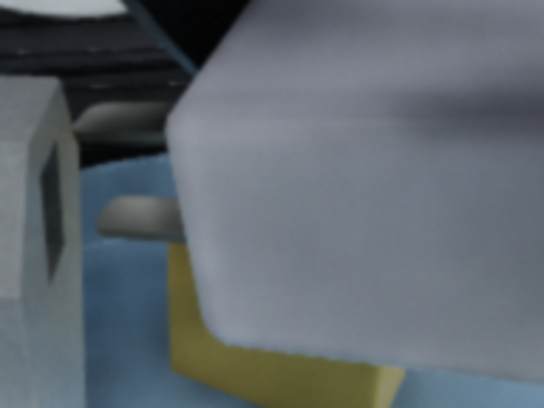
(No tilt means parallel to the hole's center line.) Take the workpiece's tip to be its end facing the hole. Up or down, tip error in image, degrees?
Down 2°

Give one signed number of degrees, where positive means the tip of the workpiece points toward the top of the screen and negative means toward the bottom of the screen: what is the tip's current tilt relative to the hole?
-2

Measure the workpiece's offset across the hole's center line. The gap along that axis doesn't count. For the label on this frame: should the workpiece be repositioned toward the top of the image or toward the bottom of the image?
Bottom

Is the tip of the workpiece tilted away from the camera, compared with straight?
Yes

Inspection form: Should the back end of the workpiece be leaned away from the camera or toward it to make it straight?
The back end should be leaned 16° away from the camera.

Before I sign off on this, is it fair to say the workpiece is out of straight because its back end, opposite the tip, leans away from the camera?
No
